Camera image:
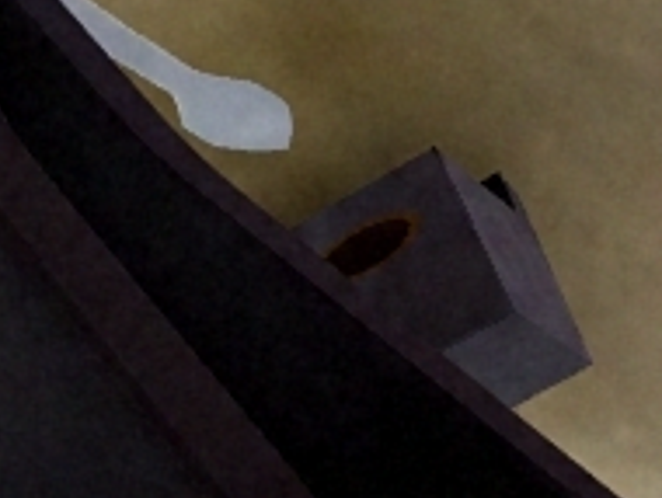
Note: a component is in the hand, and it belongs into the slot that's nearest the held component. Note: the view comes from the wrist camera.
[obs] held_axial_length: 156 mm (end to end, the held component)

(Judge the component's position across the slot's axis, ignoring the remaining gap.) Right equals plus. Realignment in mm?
4.0 mm

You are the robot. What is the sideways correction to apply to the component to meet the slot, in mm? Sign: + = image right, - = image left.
+4.0 mm

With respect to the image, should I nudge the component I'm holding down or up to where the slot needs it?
down

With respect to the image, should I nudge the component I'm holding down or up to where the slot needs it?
down

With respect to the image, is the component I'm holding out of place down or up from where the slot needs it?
up
